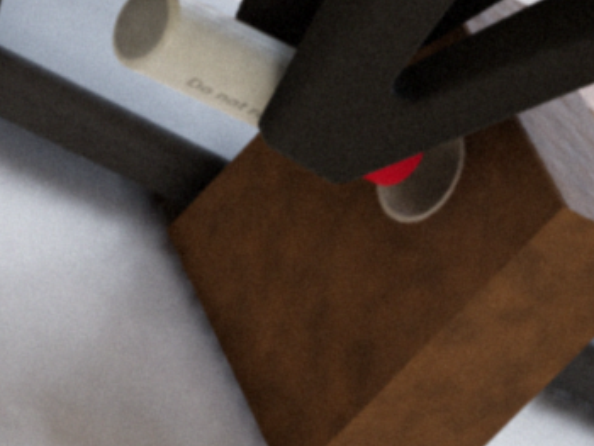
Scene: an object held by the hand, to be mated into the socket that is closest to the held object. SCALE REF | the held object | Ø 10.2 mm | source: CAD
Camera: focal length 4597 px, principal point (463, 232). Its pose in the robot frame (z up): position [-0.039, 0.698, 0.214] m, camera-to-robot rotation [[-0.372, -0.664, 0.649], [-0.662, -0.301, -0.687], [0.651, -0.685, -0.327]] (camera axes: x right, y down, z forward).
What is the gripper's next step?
Move the object 1.1 mm down in the image and 1.3 mm farther from the camera. Then guide it straight in.
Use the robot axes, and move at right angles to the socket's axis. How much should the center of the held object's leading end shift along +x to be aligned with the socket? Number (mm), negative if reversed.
+0.7
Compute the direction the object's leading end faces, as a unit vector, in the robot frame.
[0.00, -1.00, -0.01]
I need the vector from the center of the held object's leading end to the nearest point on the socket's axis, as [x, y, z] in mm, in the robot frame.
[0.7, 0.0, -1.5]
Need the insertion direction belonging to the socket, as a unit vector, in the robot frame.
[0.00, -1.00, 0.00]
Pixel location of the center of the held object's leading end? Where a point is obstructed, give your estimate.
(404, 149)
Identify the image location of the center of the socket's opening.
(420, 166)
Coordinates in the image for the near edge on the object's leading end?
(430, 161)
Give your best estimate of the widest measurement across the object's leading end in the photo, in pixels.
84 px
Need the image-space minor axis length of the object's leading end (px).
57 px
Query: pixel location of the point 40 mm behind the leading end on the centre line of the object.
(168, 36)
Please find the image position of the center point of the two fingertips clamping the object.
(276, 122)
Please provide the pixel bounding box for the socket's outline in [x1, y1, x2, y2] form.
[381, 116, 459, 216]
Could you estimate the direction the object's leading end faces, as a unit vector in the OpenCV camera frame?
[0.65, 0.30, 0.69]
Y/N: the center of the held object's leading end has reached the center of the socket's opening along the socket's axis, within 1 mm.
no
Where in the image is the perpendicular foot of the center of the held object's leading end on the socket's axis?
(393, 153)
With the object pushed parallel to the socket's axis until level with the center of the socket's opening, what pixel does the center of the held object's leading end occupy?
(430, 161)
